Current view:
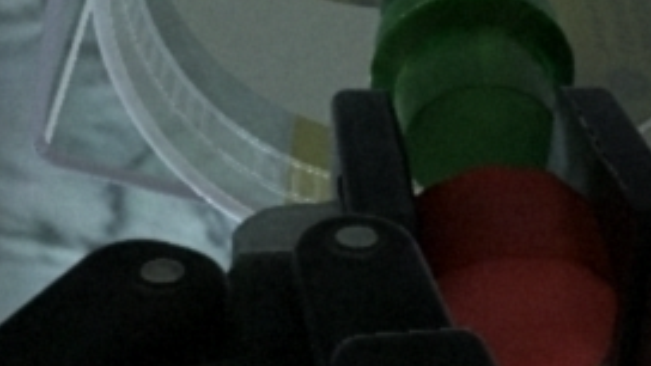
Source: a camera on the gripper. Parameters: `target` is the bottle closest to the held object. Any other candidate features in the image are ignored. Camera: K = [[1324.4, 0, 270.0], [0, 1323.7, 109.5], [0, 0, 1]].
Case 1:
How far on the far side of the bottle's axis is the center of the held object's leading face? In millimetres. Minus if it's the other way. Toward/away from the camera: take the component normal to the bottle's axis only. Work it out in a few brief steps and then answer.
Leading end at (491, 242), bottle at (480, 149)
Gap along the axis ≈ 21.0 mm
Pushed straight on, it lands at (478, 130)
Its miss has a component of 18.8 px to the near side
Scale that way ≈ 6.09 px/mm
Offset = 18.8 / 6.09 = 3.1 mm
=> -3.1
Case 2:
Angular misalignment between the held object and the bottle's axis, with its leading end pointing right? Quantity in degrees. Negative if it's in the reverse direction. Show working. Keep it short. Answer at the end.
Leading end at (491, 242)
10 mm back along its center line: (506, 304)
If it were straight, that would be at (498, 305)
The difference has a component of 7.5 px right
At about 9.3 px/mm, that's 7.5 / 9.3 = 0.8 mm
Its tail end leans asin(0.8 / 10) = 5° that way, so its leading end points left
=> -5
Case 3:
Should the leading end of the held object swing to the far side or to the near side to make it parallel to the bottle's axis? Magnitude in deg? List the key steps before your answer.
If it were straight, the held object would be seen about 43° from end-on
It's seen about 43° from end-on
Its tail end leans 43 - 43 = 0°
=> 0 deg
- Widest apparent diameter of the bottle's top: 159 px
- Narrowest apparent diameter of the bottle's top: 122 px
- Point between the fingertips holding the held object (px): (464, 154)
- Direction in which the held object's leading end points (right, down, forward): [-0.03, -0.59, 0.81]
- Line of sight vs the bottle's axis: 39 deg
